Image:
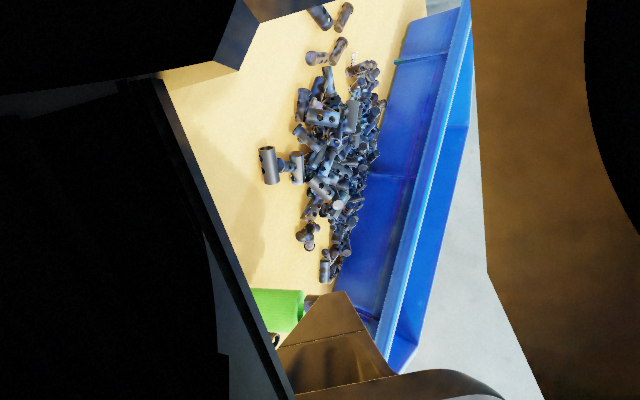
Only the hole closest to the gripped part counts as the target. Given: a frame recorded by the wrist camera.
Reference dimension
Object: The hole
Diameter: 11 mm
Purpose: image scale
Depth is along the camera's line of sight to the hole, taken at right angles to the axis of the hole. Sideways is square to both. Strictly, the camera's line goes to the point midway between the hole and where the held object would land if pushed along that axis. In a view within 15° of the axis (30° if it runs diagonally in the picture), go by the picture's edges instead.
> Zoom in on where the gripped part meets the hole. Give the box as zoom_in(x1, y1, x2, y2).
zoom_in(250, 270, 350, 370)
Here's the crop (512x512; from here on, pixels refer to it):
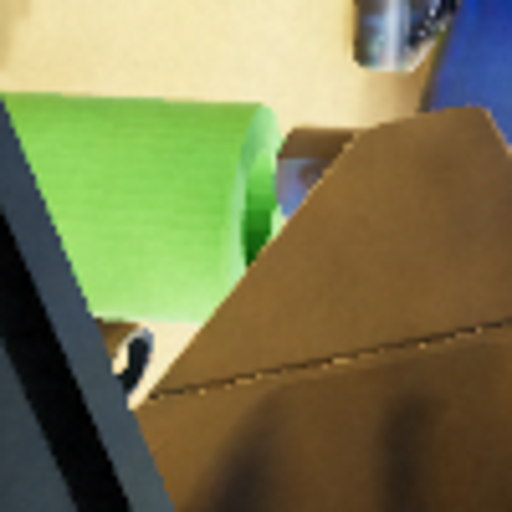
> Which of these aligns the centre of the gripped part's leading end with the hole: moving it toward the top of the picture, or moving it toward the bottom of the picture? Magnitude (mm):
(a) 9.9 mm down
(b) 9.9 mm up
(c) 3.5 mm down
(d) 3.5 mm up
c
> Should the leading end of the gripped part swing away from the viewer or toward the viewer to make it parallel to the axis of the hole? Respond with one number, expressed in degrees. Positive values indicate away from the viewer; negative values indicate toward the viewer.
-14
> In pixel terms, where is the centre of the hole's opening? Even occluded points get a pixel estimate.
x=259, y=213
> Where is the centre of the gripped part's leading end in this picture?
x=294, y=174
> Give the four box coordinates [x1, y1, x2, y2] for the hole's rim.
[242, 149, 274, 279]
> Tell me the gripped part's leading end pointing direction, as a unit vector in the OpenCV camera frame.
[-0.90, 0.10, 0.42]
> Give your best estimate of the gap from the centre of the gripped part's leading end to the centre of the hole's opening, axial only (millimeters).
4.2
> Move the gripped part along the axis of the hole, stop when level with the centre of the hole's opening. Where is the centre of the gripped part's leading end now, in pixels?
x=249, y=171
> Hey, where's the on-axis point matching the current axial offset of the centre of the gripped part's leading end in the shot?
x=303, y=216
